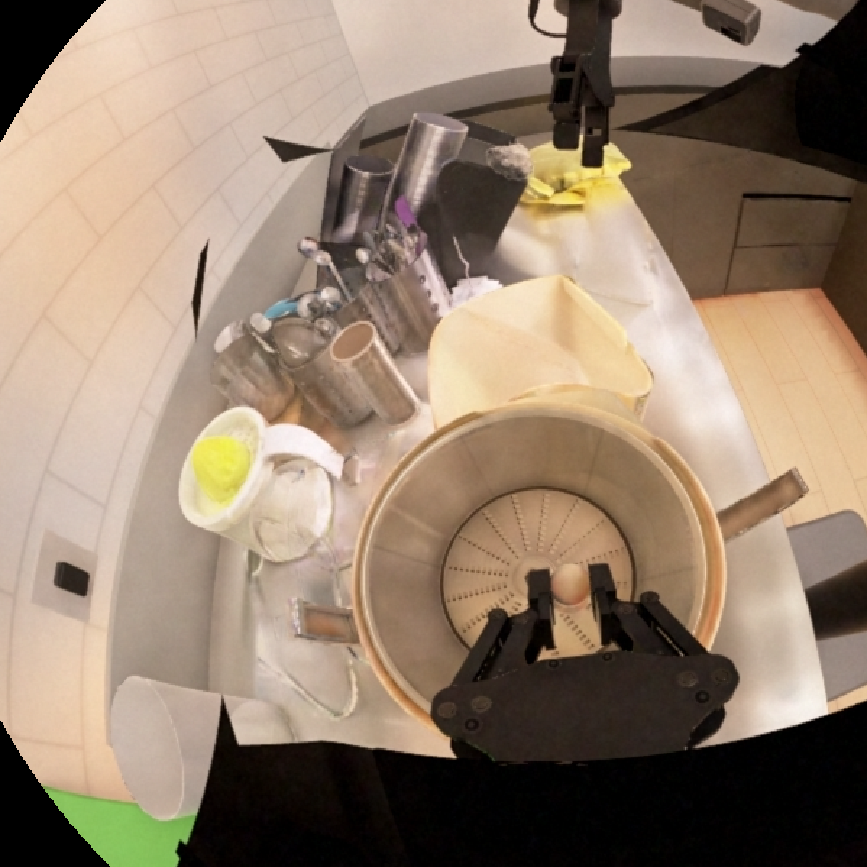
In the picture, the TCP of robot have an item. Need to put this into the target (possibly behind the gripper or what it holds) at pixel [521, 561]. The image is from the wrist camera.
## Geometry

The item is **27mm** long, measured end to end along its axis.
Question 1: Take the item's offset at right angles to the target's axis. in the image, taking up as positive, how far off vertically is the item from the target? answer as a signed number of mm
-16 mm
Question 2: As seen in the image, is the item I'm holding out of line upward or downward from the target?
downward
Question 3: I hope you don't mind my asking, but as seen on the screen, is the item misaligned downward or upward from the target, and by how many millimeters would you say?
Downward, 16 mm
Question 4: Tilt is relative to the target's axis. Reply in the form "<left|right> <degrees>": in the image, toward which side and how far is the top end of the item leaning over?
right 6
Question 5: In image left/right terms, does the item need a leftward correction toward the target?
Yes
